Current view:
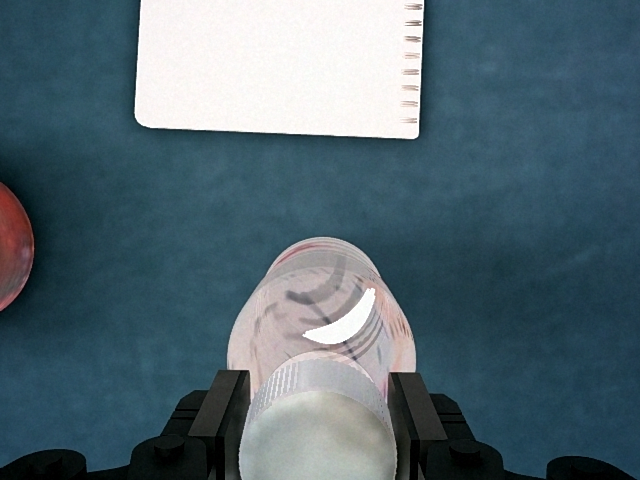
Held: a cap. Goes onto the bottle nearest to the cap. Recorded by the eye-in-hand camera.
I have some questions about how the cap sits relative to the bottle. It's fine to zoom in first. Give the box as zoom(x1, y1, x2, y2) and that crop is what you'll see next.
zoom(140, 190, 430, 480)
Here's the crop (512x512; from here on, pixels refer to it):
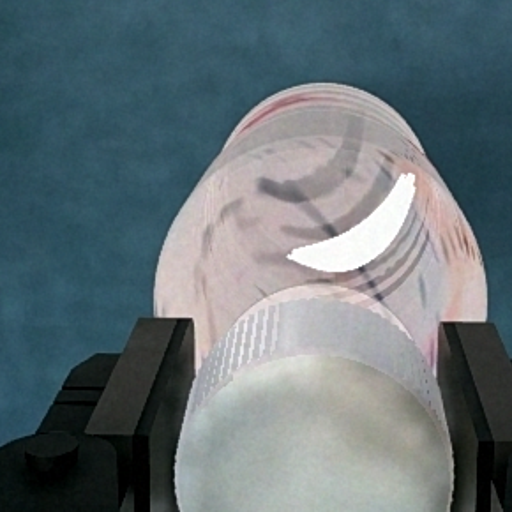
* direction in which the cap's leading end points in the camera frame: [0.01, -0.15, 0.99]
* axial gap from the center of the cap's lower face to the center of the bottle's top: 24.0 mm
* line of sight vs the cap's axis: 24°
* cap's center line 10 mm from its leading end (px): [314, 454]
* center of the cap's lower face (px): [315, 419]
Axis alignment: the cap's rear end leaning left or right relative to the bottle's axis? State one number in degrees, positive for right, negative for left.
0
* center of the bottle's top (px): [318, 390]
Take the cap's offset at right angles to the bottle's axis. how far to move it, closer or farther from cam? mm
farther, 4.5 mm
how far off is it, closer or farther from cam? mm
closer, 4.5 mm
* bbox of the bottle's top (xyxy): [211, 285, 424, 494]
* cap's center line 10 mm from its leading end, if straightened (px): [314, 448]
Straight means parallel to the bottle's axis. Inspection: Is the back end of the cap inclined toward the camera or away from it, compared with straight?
The back end is inclined 4° away from the camera.
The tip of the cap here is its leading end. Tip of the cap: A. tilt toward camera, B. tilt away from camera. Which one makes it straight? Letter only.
B
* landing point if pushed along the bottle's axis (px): [317, 361]
